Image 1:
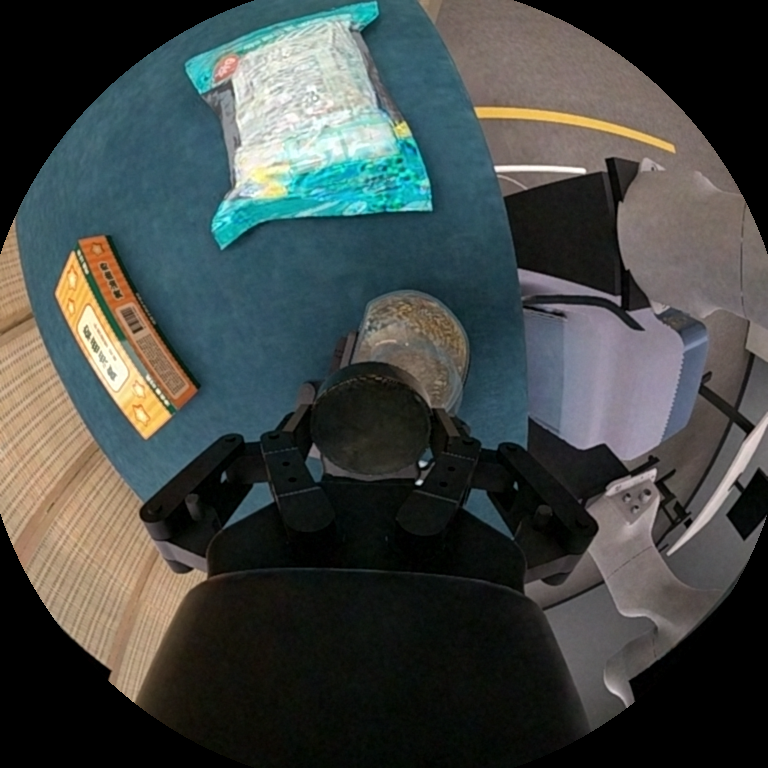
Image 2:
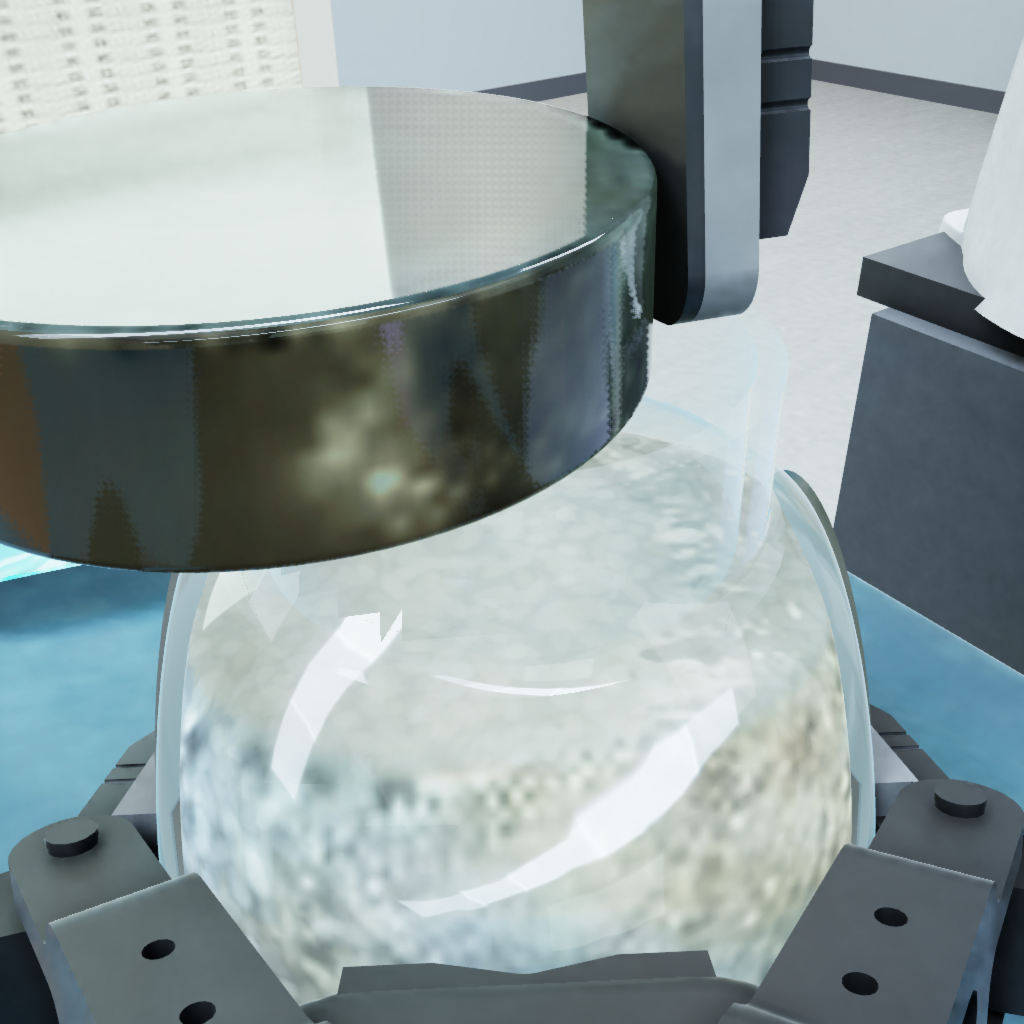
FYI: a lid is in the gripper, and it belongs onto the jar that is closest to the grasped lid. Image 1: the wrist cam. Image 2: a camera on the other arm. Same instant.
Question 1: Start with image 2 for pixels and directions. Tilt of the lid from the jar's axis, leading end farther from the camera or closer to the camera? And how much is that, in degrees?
Farther, 0.6°
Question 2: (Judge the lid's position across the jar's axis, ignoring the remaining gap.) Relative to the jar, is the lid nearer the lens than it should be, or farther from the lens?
Nearer
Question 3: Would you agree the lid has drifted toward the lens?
Yes
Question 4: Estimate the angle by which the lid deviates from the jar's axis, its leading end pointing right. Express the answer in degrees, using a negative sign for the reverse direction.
0.6
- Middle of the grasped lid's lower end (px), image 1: [372, 414]
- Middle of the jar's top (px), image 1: [411, 398]
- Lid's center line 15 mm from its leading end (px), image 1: [371, 430]
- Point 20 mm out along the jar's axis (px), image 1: [415, 419]
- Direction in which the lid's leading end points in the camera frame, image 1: [-0.01, -0.47, 0.88]
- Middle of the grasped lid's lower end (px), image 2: [293, 361]
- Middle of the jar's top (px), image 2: [495, 344]
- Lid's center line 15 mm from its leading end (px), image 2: [267, 198]
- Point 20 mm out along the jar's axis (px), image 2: [489, 148]
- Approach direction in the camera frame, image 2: [0.02, 0.84, 0.55]
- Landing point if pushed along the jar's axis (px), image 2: [299, 408]
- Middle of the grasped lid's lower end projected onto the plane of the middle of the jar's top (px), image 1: [372, 409]
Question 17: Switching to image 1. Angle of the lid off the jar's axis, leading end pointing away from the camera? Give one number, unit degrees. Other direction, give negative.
-0.4
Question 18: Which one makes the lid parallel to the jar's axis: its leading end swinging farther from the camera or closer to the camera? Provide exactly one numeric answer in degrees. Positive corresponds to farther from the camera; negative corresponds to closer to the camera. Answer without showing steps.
0.4
